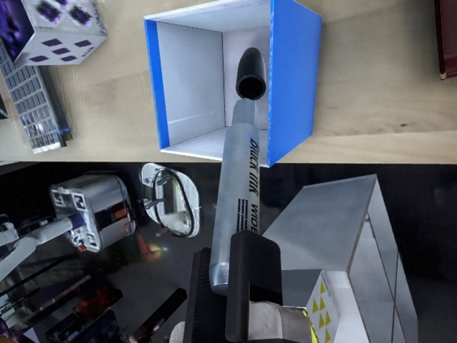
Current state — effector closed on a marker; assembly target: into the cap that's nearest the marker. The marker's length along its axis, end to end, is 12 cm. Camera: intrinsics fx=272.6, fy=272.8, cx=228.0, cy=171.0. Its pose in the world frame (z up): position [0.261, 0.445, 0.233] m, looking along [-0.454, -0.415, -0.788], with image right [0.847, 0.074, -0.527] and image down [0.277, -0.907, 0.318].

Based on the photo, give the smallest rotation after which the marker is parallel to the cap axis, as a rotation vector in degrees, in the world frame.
[0, 0, 0]
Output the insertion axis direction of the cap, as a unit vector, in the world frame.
[-0.44, 0.43, -0.79]
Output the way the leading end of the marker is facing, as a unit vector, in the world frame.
[-0.44, 0.43, -0.79]
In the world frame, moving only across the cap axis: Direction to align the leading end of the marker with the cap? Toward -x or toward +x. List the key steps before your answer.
Move to the right ≈ 3.0 mm, along [0.88, 0.05, -0.46]
Move away from the viewer ≈ -0.6 mm, along [-0.16, -0.90, -0.40]
x: 3.0 × 0.88 + -0.6 × -0.16 = 2.7 mm
Answer: +x
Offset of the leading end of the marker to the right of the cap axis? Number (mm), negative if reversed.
-3.0
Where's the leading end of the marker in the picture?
[245, 108]
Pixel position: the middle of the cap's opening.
[250, 88]
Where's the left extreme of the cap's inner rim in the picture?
[238, 88]
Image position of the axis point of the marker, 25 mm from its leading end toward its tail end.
[244, 132]
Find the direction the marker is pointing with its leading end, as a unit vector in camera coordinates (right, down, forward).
[0.08, -0.76, 0.64]
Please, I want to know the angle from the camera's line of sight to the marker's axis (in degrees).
37
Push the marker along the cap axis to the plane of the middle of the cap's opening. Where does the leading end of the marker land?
[246, 89]
